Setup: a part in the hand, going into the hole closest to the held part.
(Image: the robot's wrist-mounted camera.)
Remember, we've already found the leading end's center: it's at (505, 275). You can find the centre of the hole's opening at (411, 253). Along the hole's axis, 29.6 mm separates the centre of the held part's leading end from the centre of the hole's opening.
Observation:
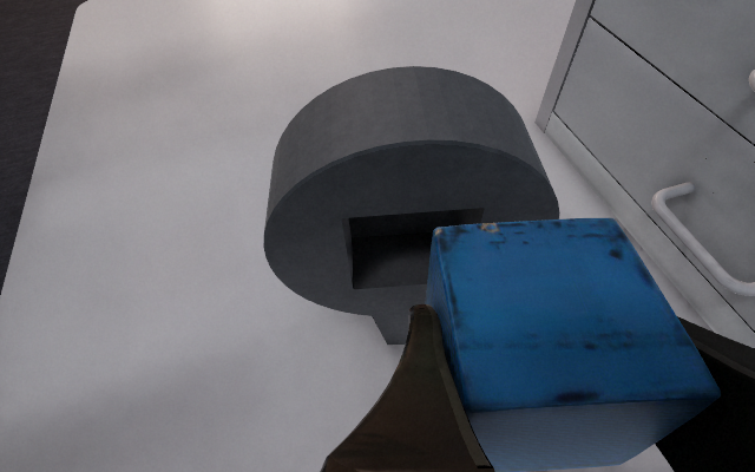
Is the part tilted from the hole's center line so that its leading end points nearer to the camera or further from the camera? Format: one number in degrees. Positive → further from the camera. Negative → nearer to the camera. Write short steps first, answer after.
If it were straight, the part would be seen about 61° from end-on
It's seen about 56° from end-on
Its tail end leans 61 - 56 = 5° nearer to the camera, so its leading end points further from the camera
=> 5

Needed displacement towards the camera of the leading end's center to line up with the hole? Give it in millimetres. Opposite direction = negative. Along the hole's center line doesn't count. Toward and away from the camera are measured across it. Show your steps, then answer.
Leading end at (505, 275), hole at (411, 253)
Gap along the axis ≈ 29.6 mm
Pushed straight in, it lands at (485, 205)
Its miss has a component of 32.4 px nearer to the camera
Scale that way ≈ 1.53 px/mm
Offset = 32.4 / 1.53 = 21.2 mm
=> -21.2

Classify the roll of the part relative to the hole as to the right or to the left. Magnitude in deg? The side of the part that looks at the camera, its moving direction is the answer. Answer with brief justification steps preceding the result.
Across its leading end, its midline runs from (426, 279) to (584, 271)
Matched to the hole, that would run from (426, 280) to (585, 270)
So it's rolled about 1° to the right
=> 1° right

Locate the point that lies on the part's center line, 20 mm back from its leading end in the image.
(524, 331)

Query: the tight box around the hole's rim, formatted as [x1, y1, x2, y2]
[341, 207, 484, 289]

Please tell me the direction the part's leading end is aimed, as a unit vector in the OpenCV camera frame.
[-0.05, -0.73, 0.68]

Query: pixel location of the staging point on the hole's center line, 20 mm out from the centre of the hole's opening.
(417, 296)
